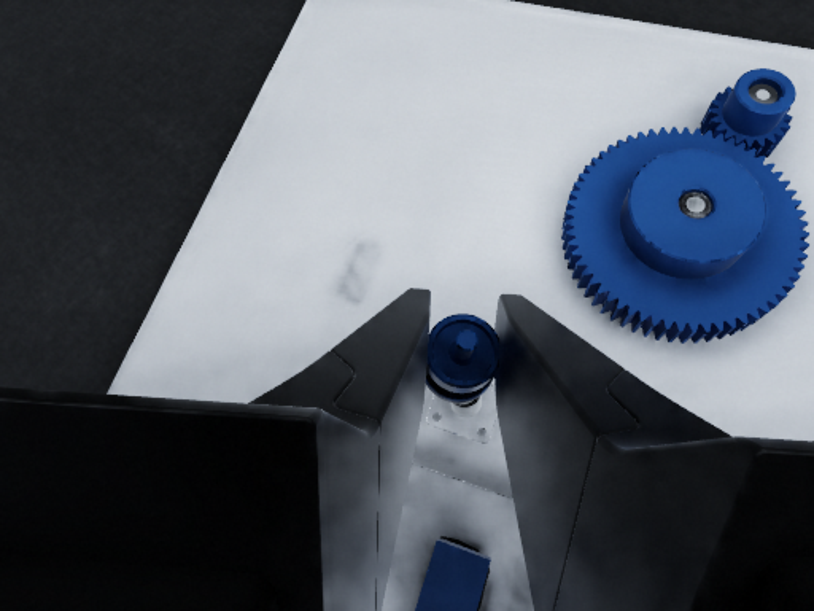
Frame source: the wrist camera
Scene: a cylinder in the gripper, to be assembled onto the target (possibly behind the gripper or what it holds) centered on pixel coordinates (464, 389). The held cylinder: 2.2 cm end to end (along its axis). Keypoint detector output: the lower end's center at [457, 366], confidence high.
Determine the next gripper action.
Tilt the cylinder's top 6° left and 3° up in the image, pivoting on its lower end. Move the cylinder 1.9 mm up in the image. Then slide it straight on.
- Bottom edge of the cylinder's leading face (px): [458, 403]
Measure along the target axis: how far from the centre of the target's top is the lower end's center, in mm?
Unclear when looking along the axis: roughly 20 to 36 mm. A look from the side would settle it.
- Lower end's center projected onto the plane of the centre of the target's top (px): [462, 397]
